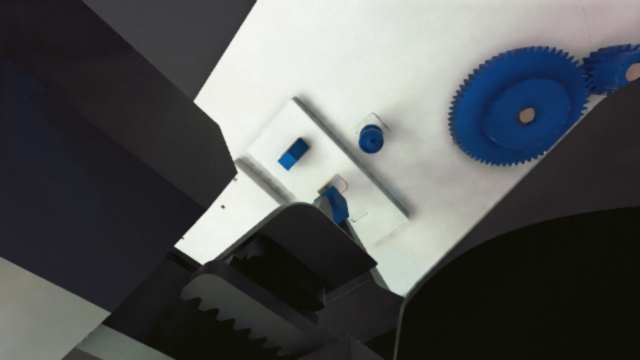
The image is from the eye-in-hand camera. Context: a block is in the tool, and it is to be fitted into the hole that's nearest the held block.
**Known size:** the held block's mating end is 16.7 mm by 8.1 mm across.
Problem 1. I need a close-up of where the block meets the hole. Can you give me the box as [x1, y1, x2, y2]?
[280, 160, 380, 260]
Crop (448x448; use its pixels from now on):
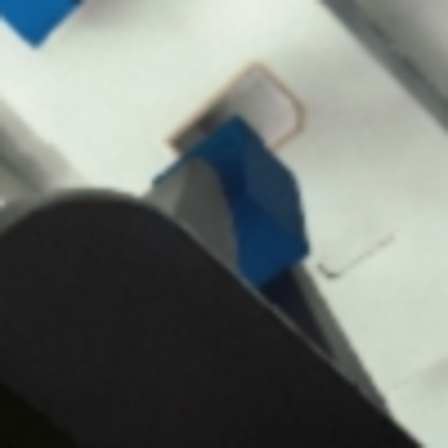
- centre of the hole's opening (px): [237, 132]
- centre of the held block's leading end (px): [212, 164]
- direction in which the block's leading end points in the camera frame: [0.02, -0.45, 0.89]
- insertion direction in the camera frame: [0.18, -0.42, 0.89]
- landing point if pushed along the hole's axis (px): [225, 121]
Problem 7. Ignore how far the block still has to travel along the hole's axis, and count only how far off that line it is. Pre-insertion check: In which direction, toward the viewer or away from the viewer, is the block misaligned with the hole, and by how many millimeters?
Toward the viewer, 1 mm
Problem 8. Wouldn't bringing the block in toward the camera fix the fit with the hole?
No
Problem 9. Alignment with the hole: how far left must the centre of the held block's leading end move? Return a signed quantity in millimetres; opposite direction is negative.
-2
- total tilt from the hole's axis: 9°
